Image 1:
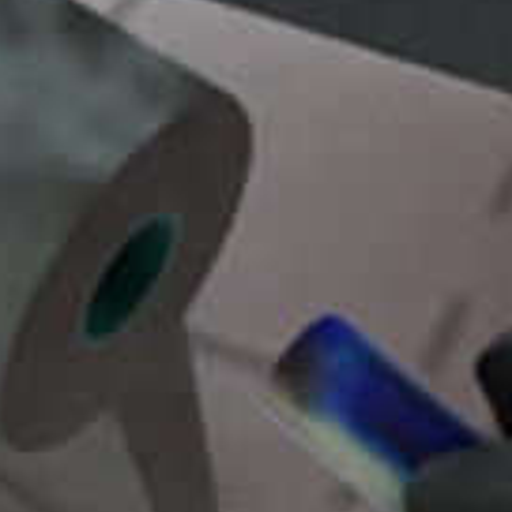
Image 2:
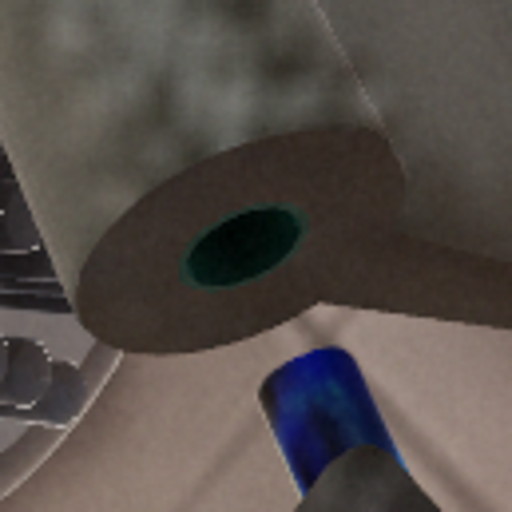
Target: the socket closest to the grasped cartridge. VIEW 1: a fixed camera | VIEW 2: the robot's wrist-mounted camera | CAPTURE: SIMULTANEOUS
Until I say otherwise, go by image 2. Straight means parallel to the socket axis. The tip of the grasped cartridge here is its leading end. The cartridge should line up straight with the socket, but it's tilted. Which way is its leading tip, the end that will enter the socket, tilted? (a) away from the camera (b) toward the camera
b
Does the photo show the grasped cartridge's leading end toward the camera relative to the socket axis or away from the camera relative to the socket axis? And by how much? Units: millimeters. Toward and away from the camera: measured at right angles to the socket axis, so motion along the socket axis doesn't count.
toward, 2.0 mm
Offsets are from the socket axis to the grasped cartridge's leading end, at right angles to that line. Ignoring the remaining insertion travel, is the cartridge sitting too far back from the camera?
No.
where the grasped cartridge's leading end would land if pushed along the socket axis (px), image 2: (237, 235)
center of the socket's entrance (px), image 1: (129, 278)
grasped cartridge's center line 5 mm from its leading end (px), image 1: (354, 406)
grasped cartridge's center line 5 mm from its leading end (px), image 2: (330, 432)
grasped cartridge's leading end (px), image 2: (301, 369)
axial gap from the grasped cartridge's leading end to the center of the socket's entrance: 12.1 mm
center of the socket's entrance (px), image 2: (244, 247)
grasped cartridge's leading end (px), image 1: (292, 354)
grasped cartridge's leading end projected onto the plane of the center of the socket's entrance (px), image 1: (136, 254)
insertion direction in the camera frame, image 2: [-0.38, -0.75, 0.54]
